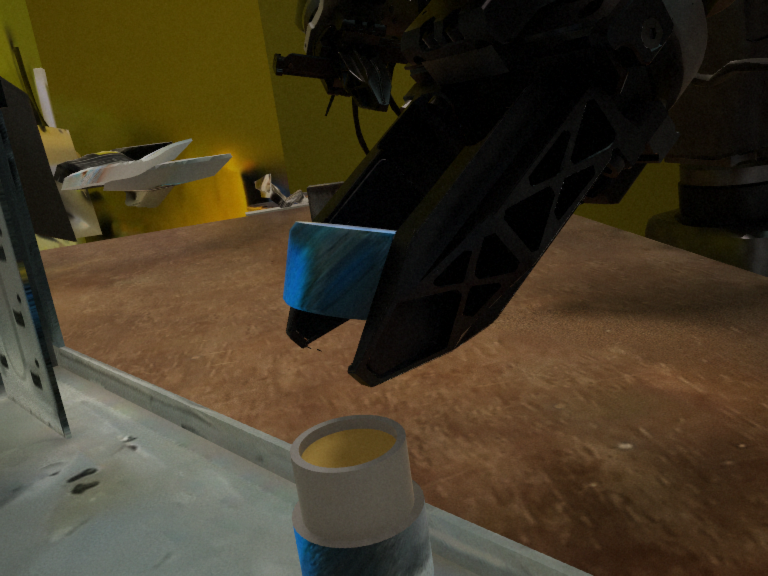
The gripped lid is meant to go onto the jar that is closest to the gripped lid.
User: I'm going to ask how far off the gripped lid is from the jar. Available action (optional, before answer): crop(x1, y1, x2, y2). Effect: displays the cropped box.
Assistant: crop(140, 110, 580, 550)
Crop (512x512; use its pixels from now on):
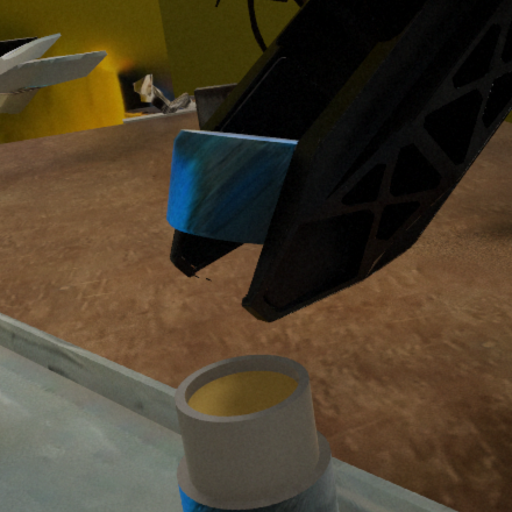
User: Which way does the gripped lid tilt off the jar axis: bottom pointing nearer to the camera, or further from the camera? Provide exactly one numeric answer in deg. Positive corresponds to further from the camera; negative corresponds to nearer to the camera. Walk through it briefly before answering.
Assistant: Bottom at [249, 230]
10 mm back along its center line: [254, 181]
If it were straight, that would be at [242, 182]
The difference has a component of 1.5 px further from the camera
At about 1.15 px/mm, that's 1.5 / 1.15 = 1.3 mm
Its tail end leans asin(1.3 / 10) = 7° that way, so its bottom points nearer to the camera
So: -7
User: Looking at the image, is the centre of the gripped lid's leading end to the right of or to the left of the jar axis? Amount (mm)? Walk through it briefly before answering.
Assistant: Bottom at [249, 230], jar at [241, 385]
Gap along the axis ≈ 28.9 mm
Pushed straight on, it lands at [268, 361]
Its miss has a component of 30.4 px to the right
Scale that way ≈ 4.9 px/mm
Offset = 30.4 / 4.9 = 6.2 mm
So: right, 6.2 mm
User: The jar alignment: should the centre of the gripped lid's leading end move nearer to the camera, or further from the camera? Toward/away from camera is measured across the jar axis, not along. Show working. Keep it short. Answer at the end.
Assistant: Bottom at [249, 230], jar at [241, 385]
Gap along the axis ≈ 28.9 mm
Pushed straight on, it lands at [268, 361]
Its miss has a component of 19.3 px further from the camera
Scale that way ≈ 2.24 px/mm
Offset = 19.3 / 2.24 = 8.6 mm
So: nearer
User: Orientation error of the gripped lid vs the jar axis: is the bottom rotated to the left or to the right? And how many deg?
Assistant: left, 14°
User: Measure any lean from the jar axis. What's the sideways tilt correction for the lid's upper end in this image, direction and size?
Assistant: Left, 14°
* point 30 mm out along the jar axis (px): [219, 243]
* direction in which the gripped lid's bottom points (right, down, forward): [-0.11, 0.99, 0.11]
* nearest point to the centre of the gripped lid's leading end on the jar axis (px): [219, 248]
